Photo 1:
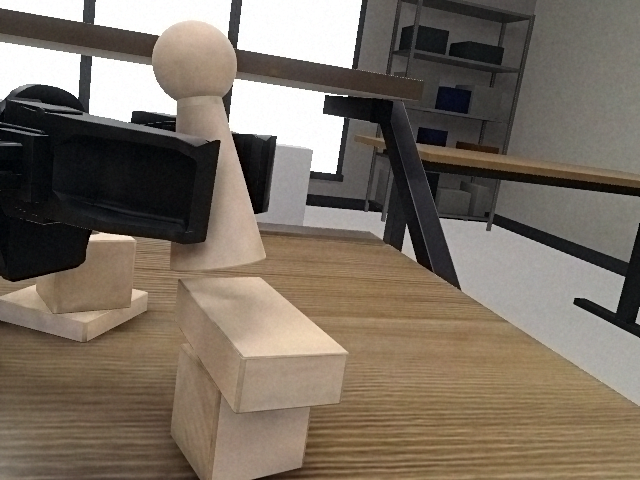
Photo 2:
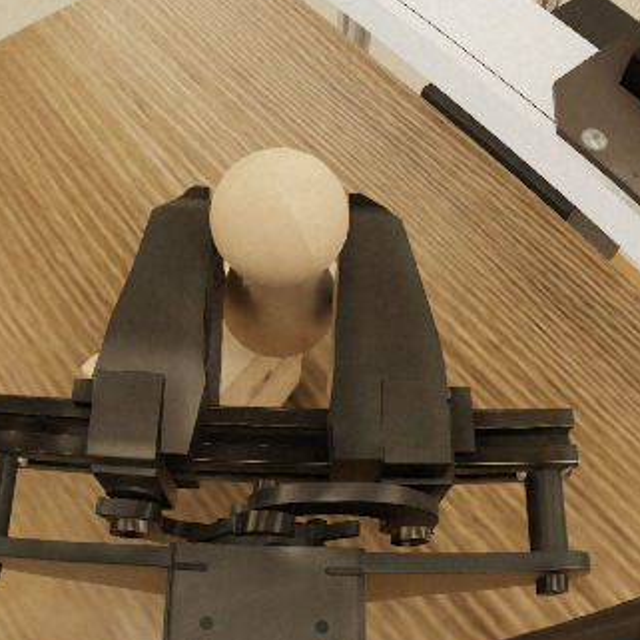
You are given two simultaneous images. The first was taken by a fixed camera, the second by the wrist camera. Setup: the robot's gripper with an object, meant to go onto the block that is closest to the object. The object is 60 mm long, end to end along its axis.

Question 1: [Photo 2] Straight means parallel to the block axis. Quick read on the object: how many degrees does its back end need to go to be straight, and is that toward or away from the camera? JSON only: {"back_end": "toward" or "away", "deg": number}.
{"back_end": "away", "deg": 15}
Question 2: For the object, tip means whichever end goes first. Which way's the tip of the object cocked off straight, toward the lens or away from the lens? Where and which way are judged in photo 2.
Away
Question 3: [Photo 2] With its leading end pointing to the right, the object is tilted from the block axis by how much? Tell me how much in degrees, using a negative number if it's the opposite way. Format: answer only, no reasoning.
1
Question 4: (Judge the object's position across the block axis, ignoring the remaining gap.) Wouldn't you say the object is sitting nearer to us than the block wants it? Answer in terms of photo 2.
Yes
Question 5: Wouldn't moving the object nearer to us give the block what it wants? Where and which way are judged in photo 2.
No
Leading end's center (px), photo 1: (218, 263)
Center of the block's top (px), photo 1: (253, 310)
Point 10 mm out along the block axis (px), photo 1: (258, 276)
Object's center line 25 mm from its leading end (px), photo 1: (207, 165)
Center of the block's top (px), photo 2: (215, 315)
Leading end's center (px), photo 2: (279, 300)
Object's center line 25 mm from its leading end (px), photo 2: (279, 266)
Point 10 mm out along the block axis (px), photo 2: (213, 293)
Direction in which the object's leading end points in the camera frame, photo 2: [-0.02, 0.30, 0.95]
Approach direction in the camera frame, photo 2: [-0.02, 0.54, 0.84]
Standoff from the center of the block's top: 15 mm
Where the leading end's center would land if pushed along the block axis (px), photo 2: (278, 333)
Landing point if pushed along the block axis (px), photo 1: (212, 319)
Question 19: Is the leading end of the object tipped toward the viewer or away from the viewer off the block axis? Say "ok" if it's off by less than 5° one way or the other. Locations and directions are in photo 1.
Toward
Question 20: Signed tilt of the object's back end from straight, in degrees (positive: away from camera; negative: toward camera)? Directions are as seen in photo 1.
+7°
